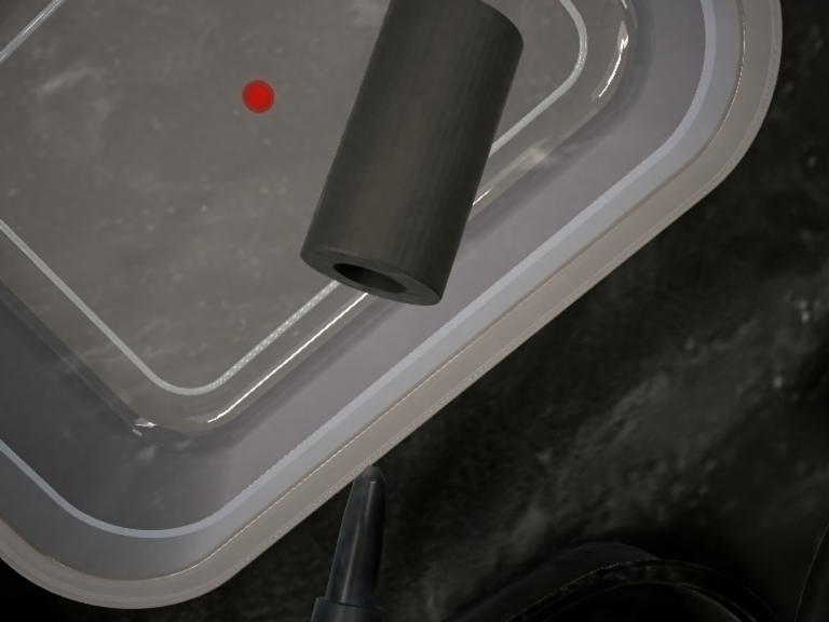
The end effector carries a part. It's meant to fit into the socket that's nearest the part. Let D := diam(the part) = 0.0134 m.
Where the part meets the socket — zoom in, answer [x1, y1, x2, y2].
[170, 130, 660, 620]
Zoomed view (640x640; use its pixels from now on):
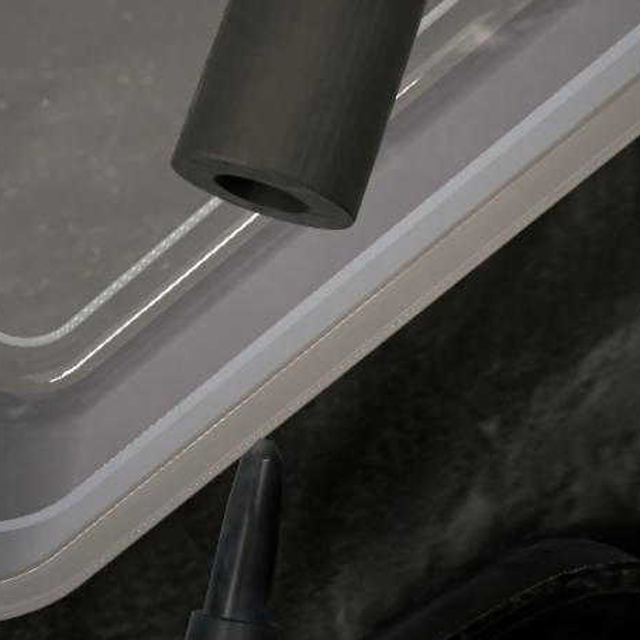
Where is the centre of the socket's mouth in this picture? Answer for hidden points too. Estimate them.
(261, 194)
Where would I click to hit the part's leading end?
(266, 439)
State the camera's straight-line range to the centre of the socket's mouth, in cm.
18.5 cm
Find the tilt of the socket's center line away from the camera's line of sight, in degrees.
78°
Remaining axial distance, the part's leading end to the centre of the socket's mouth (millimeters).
32.8 mm
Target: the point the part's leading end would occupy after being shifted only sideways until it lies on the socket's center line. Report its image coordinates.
(185, 415)
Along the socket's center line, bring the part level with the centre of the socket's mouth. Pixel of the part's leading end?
(342, 207)
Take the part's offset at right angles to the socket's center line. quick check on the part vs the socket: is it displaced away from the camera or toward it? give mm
toward the camera, 8.4 mm
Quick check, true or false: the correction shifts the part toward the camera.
False
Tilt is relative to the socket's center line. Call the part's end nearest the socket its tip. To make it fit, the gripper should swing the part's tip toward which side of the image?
Right
